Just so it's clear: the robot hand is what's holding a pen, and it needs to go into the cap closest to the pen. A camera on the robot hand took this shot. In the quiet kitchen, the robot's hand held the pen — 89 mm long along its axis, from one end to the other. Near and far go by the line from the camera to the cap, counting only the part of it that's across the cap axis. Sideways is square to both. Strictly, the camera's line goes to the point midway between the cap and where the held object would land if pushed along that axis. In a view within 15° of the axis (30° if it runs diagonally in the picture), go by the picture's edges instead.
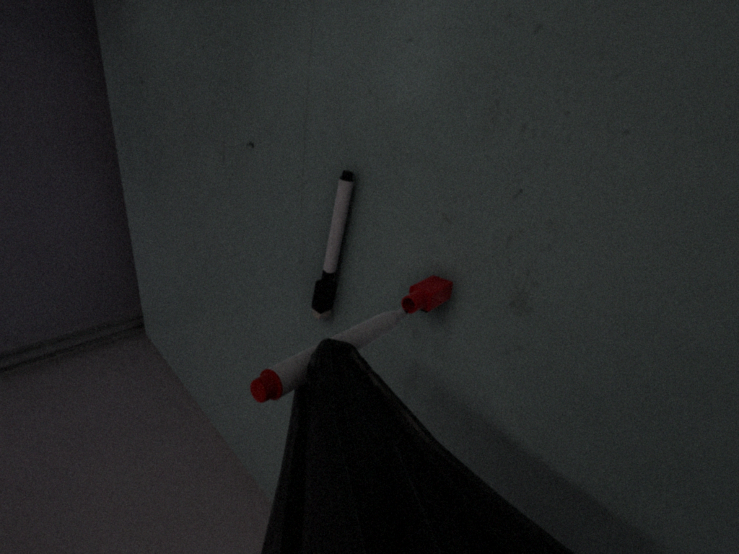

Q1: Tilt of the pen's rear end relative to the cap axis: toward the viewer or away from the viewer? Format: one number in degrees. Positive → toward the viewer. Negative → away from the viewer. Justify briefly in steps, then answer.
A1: Leading end at (406, 311)
50 mm back along its center line: (344, 345)
If it were straight, that would be at (333, 353)
The difference has a component of 12.5 px toward the viewer
At about 1.58 px/mm, that's 12.5 / 1.58 = 7.9 mm
Its rear end leans asin(7.9 / 50) = 9° that way, so its leading end points away from the viewer
Final answer: 9
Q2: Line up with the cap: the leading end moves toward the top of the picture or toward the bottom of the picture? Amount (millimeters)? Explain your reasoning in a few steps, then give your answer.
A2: Leading end at (406, 311), cap at (408, 305)
Gap along the axis ≈ 3.1 mm
Pushed straight in, it lands at (410, 309)
Its miss has a component of 4.5 px toward the bottom of the picture
Scale that way ≈ 2.02 px/mm
Offset = 4.5 / 2.02 = 2.2 mm
Final answer: Up, 2.2 mm
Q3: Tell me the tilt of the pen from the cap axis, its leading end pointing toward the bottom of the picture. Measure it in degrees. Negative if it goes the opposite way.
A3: 1
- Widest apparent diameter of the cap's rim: 15 px
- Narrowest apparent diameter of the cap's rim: 11 px
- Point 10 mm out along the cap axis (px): (396, 311)
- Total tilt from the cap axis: 9 degrees
